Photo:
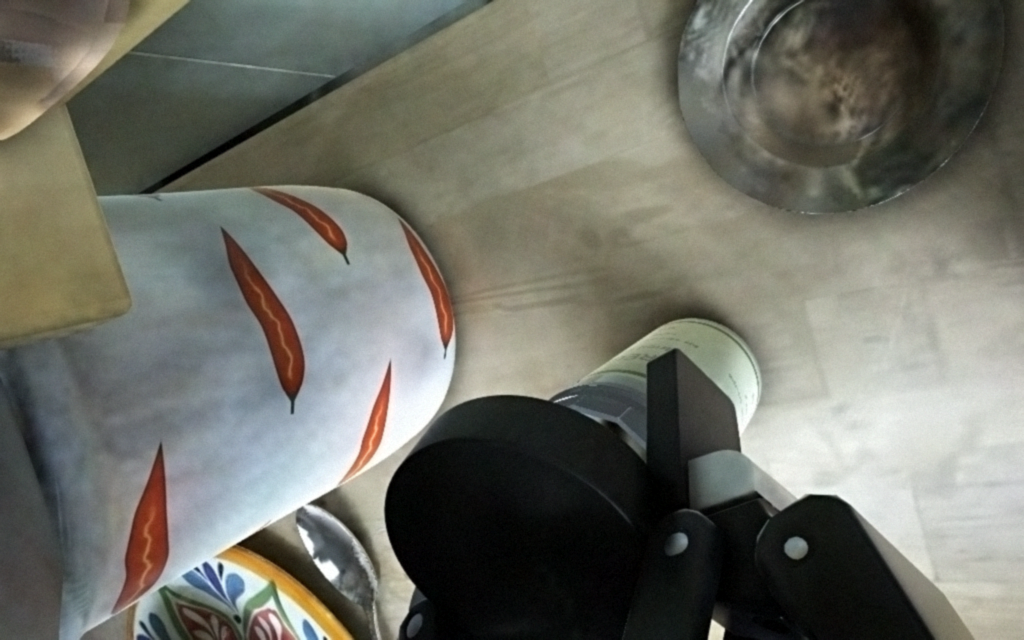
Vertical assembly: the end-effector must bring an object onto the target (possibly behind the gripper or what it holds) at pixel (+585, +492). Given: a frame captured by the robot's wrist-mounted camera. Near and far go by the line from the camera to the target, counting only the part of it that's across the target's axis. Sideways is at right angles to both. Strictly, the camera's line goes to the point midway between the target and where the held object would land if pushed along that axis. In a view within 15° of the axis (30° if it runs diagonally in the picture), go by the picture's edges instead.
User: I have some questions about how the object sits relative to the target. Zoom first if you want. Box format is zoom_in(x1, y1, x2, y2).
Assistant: zoom_in(270, 60, 850, 640)
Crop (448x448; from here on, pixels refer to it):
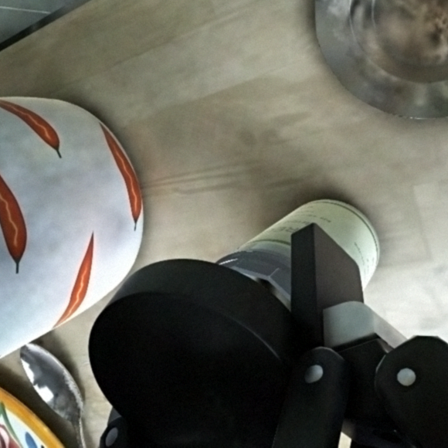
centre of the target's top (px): (243, 334)
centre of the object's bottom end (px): (206, 345)
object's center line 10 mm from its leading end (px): (192, 374)
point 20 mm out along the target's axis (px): (214, 363)
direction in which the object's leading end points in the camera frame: [0.36, -0.45, 0.82]
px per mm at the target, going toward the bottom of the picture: 3.3
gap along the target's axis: 36.4 mm
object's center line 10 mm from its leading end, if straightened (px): (186, 364)
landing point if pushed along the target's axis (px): (262, 292)

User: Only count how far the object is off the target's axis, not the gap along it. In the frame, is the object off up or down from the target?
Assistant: up

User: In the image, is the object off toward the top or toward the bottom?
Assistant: Top

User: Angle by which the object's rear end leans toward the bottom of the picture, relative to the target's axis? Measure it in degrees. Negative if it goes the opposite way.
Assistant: 15

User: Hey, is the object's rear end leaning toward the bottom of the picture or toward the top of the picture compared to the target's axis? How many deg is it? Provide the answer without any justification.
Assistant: down, 15 deg

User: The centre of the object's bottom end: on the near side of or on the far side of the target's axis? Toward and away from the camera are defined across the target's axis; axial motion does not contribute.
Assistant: near side

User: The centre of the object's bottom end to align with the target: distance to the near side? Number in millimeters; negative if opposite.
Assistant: -15.6
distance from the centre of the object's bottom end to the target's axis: 16.4 mm
